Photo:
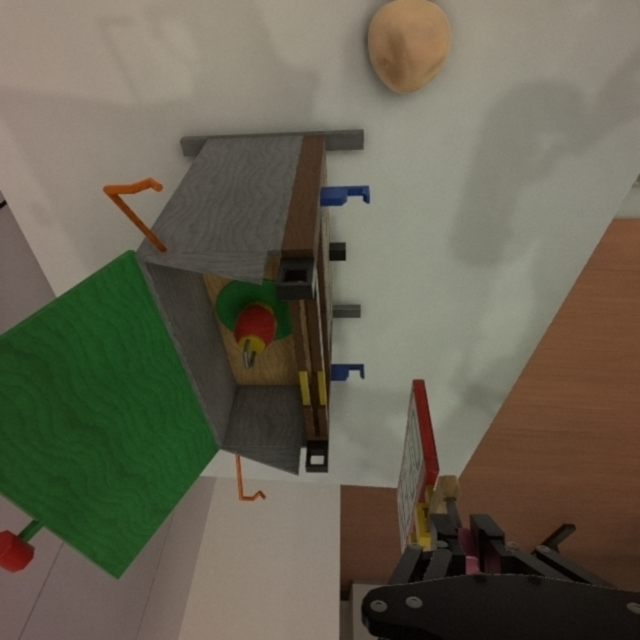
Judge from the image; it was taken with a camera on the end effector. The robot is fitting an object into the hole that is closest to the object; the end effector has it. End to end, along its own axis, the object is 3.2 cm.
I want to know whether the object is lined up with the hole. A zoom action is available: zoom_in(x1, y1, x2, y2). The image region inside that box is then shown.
zoom_in(400, 460, 500, 560)
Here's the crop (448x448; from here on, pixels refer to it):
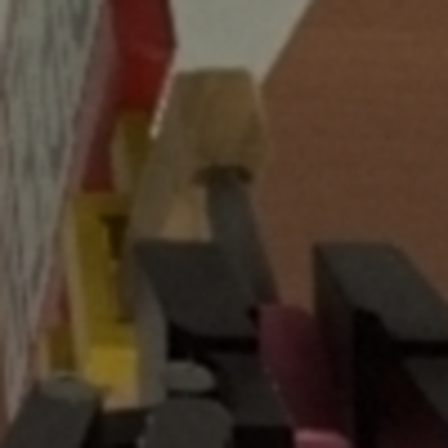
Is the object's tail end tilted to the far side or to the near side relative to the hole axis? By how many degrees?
Near side, 12.9°
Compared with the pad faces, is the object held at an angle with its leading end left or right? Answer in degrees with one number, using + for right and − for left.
-0.1
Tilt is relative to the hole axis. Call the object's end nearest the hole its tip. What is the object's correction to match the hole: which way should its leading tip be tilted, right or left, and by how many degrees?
Right, 3.6 degrees
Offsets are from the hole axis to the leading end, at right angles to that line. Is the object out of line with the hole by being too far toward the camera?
Yes
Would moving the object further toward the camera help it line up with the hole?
No
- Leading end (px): [219, 170]
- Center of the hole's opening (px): [220, 177]
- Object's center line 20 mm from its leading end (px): [265, 350]
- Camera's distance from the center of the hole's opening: 22.7 cm
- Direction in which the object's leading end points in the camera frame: [0.05, -0.50, 0.86]
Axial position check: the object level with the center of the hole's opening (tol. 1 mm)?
Yes
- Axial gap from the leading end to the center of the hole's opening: 0.8 mm
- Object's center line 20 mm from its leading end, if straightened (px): [256, 372]
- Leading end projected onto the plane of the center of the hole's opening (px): [218, 163]
